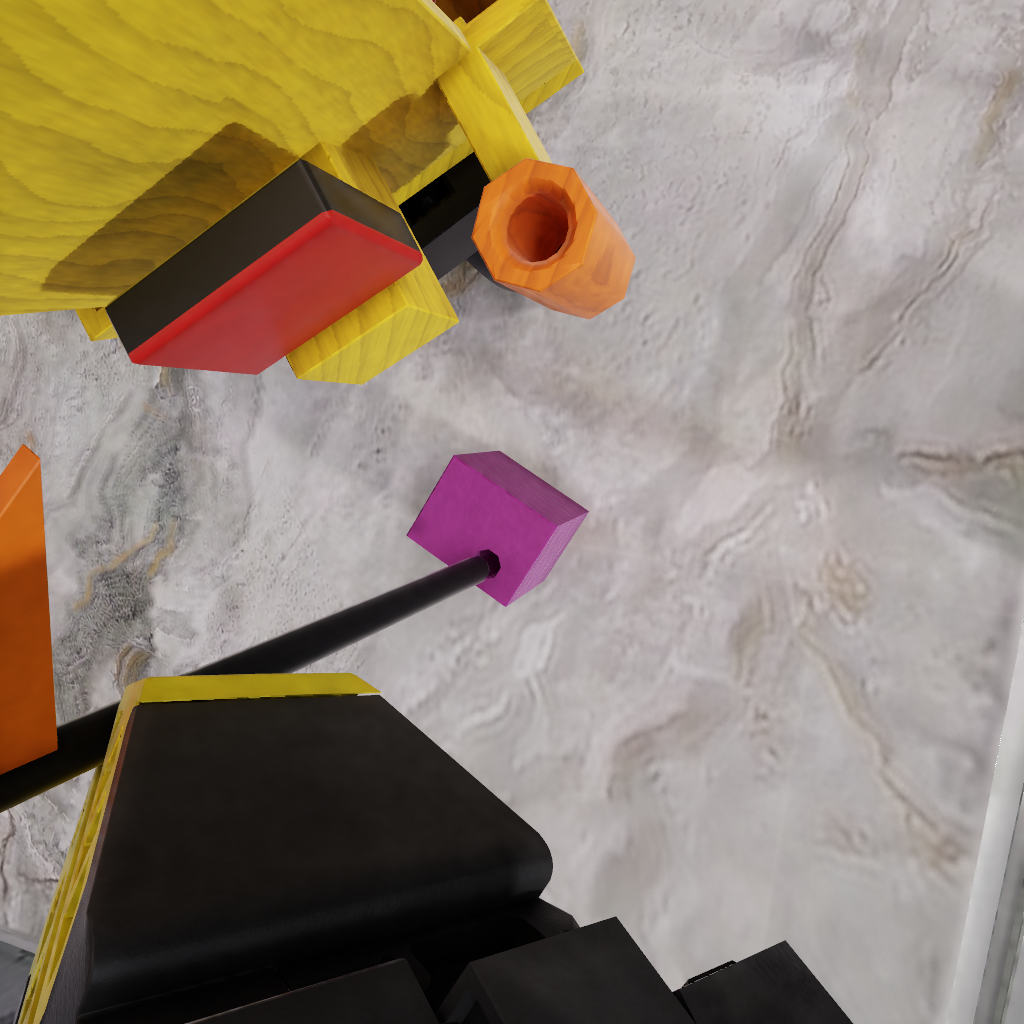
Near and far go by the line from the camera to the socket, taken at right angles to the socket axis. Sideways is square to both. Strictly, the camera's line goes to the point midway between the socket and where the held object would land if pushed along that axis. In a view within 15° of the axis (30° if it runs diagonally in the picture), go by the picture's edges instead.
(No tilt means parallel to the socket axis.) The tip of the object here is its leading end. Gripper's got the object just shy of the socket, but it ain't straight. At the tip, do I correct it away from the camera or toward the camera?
Away
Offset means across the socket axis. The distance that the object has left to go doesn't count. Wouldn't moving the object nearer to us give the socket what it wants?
No
